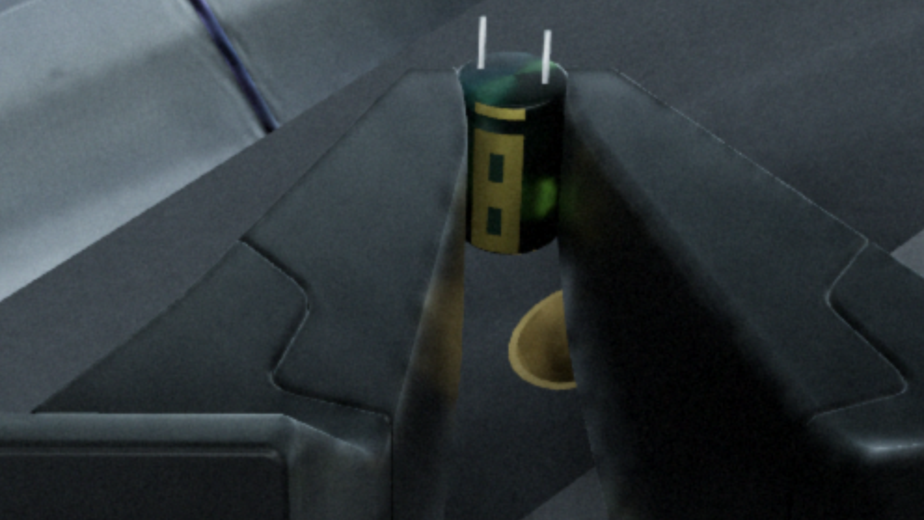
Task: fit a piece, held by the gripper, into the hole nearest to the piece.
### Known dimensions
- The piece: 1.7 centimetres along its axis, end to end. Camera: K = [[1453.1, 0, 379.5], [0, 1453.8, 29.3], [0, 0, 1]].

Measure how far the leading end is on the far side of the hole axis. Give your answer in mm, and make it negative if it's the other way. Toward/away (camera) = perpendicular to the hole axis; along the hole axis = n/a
-5.3
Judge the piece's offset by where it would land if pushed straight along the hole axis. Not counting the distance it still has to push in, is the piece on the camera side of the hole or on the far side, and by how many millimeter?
On the camera side, 5.3 mm.
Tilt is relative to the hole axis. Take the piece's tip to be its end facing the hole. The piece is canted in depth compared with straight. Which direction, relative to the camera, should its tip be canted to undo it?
Toward the camera
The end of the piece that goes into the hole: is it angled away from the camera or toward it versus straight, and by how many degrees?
Away from the camera, 5°
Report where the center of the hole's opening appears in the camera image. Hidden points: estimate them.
(579, 332)
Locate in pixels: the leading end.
(506, 227)
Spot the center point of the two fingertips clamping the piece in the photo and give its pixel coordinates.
(494, 132)
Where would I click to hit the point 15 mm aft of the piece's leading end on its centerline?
(513, 53)
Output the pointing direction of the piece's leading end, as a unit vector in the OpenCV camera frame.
[0.00, 0.89, 0.45]
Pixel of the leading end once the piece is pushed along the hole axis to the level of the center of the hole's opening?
(578, 377)
